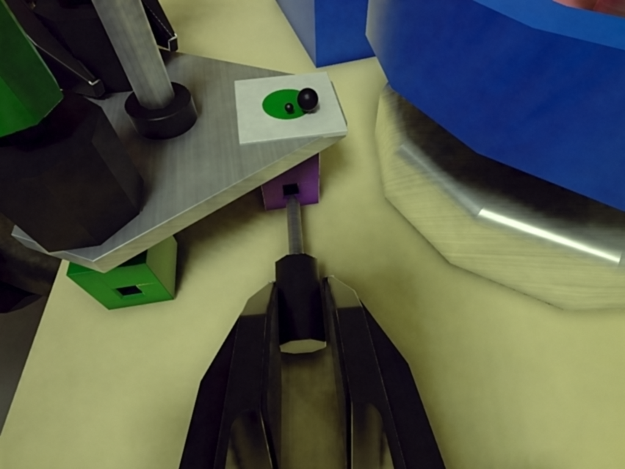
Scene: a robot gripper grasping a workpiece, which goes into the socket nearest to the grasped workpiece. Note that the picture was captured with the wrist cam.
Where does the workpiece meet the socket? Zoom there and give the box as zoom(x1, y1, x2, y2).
zoom(230, 160, 350, 280)
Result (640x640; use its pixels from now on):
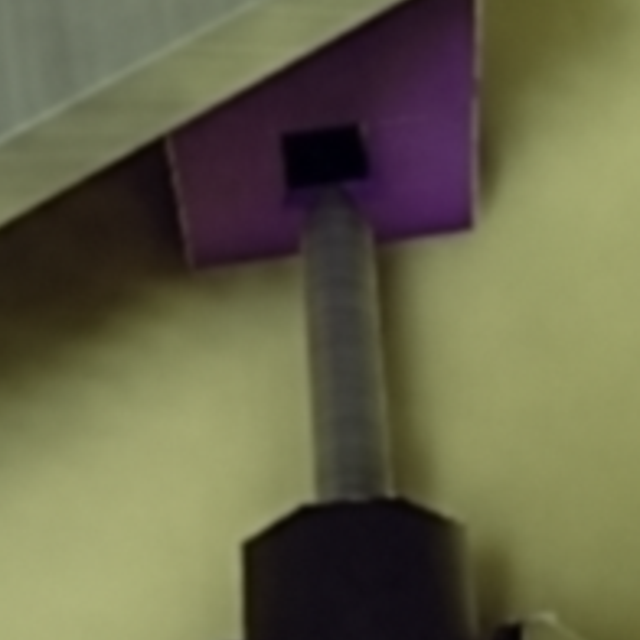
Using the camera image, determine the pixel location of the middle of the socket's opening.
(326, 162)
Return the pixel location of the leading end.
(332, 190)
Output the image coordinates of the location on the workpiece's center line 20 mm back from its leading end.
(348, 426)
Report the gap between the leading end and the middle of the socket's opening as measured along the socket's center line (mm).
2.9
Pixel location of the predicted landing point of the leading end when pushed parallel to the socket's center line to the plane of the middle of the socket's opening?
(327, 160)
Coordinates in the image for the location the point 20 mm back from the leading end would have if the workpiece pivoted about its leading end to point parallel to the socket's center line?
(374, 417)
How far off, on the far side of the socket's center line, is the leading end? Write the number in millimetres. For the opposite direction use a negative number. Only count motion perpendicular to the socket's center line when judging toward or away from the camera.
-0.2
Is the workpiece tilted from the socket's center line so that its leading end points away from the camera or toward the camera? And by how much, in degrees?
2° toward
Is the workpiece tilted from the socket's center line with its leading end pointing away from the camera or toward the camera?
toward
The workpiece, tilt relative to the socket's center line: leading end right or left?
right
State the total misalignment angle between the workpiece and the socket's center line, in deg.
5
